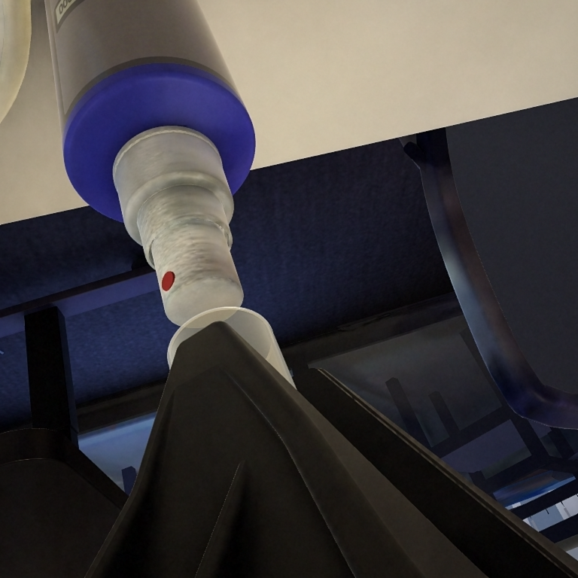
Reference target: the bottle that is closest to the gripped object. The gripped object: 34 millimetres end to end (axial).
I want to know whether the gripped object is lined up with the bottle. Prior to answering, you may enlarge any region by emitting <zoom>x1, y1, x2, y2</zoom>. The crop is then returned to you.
<zoom>110, 250, 290, 430</zoom>
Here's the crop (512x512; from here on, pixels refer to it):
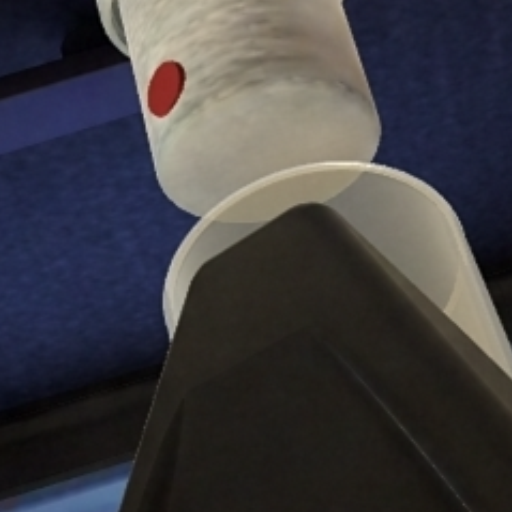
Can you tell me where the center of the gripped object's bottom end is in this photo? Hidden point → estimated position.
(319, 284)
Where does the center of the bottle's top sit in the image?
(272, 160)
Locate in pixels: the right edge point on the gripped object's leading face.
(465, 239)
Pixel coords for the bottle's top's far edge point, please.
(290, 220)
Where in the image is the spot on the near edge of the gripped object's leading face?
(285, 168)
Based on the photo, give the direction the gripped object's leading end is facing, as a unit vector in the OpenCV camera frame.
[-0.29, -0.56, 0.77]
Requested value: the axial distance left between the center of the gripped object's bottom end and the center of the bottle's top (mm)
11.5
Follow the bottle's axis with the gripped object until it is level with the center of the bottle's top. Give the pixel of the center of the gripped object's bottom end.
(282, 160)
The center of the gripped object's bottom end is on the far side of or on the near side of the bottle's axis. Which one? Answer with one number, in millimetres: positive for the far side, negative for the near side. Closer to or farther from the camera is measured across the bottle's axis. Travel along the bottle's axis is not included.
0.4
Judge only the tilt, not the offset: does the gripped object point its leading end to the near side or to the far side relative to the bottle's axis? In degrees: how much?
17° to the far side
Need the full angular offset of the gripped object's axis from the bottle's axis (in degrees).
17
